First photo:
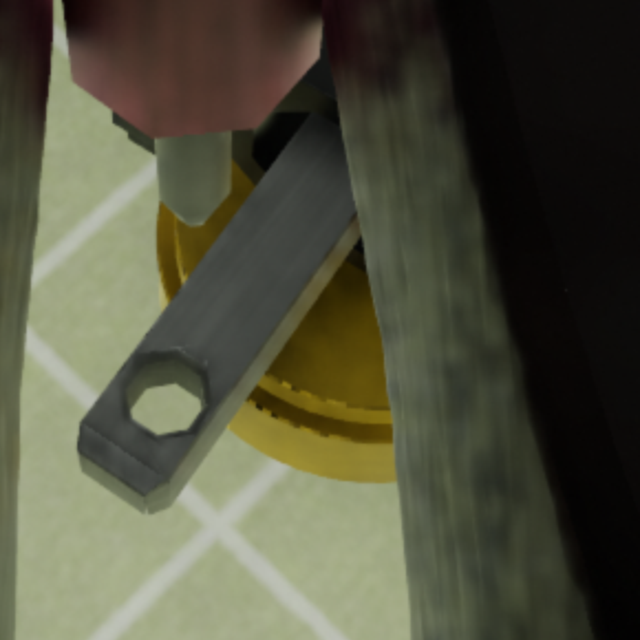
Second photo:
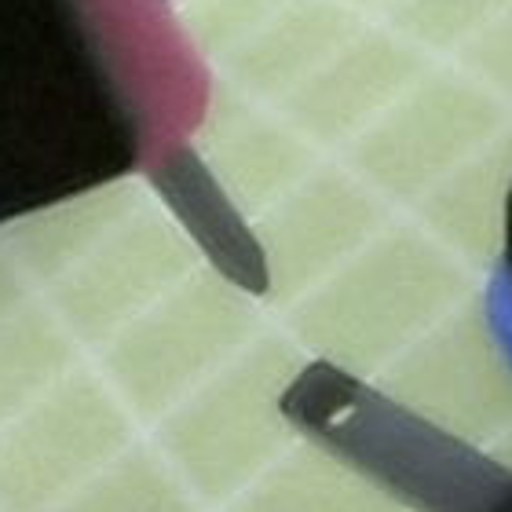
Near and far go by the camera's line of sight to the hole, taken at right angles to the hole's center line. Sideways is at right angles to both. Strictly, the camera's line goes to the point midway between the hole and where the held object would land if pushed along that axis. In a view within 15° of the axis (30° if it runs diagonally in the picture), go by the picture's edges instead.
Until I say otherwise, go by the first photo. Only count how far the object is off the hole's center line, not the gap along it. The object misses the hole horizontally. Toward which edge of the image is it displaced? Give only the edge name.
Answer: right
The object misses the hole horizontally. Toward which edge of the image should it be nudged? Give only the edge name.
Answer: left
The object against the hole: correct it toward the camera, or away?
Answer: toward the camera
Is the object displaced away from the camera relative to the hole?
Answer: Yes
